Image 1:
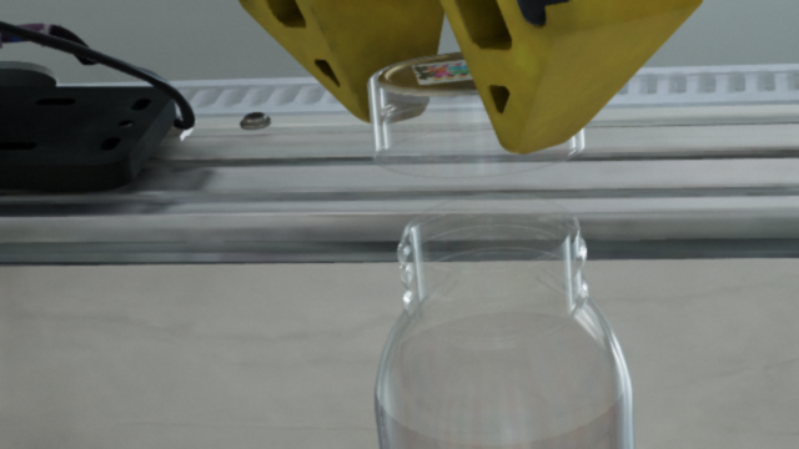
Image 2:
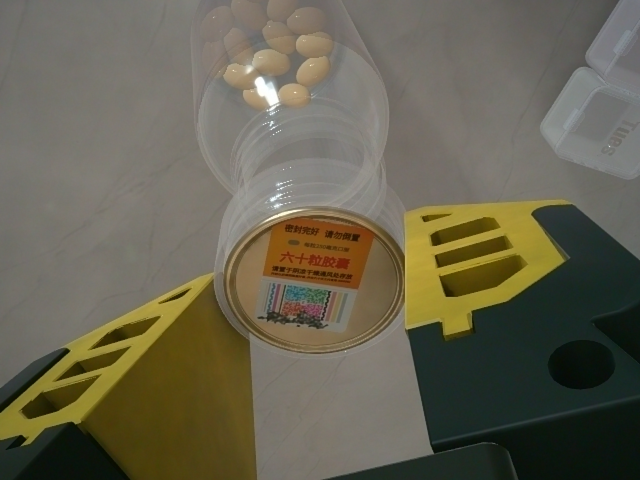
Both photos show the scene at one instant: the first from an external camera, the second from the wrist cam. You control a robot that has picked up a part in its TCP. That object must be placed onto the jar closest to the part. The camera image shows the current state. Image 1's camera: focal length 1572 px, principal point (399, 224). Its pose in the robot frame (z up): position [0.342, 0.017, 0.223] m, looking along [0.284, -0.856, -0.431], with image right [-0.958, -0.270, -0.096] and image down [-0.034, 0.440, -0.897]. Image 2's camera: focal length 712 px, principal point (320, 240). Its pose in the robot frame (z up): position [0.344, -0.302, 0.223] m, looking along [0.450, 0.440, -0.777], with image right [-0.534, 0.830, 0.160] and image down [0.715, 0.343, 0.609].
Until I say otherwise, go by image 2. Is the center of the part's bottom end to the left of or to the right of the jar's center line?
left
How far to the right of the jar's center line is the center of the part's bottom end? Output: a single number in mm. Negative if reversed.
-2.0
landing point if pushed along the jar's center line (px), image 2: (304, 198)
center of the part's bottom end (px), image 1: (479, 150)
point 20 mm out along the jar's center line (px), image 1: (481, 131)
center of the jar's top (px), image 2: (313, 197)
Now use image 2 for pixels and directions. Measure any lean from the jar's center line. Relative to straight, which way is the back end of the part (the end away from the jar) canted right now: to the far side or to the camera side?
Camera side
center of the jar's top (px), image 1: (489, 230)
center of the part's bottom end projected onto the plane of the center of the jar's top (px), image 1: (485, 226)
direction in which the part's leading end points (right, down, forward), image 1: [0.09, 0.95, 0.29]
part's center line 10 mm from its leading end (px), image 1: (475, 96)
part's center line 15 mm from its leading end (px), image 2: (316, 287)
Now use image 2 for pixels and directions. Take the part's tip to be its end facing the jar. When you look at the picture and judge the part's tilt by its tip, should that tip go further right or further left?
The tip should go further left.
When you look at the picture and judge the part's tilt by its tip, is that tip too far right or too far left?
The tip is too far right.
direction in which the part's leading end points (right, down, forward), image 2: [-0.02, -0.57, 0.82]
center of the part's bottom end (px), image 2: (315, 241)
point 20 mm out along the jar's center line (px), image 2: (329, 253)
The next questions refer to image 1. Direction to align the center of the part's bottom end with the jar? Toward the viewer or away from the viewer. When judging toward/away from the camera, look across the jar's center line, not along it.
toward
